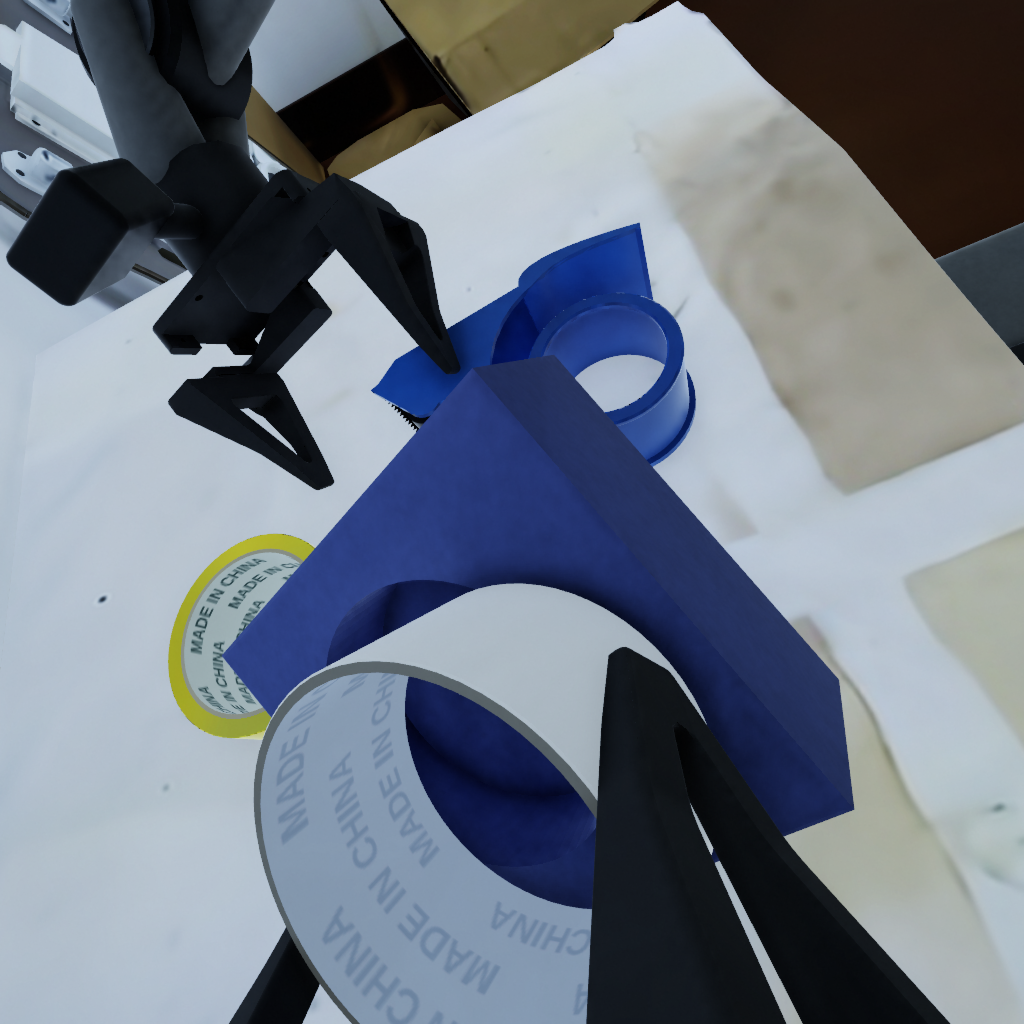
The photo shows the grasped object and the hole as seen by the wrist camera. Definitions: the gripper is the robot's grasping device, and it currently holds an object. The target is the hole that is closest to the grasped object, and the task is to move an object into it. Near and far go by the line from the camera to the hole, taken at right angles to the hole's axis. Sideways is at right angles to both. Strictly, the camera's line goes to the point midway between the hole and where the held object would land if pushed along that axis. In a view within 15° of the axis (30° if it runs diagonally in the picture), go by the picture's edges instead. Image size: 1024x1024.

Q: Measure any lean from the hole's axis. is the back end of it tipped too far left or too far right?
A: left

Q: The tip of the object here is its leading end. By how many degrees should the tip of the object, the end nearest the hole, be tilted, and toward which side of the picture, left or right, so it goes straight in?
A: 6° to the left

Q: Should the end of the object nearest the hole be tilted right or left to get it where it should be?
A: left

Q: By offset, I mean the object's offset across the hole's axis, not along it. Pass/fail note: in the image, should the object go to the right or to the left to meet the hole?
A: To the left

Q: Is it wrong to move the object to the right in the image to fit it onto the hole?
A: Yes

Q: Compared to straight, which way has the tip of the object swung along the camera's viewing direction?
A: Away from the camera

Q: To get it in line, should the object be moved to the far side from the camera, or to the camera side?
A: To the far side from the camera, 16.9 mm.

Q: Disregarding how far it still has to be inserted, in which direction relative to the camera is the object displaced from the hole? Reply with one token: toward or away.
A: toward
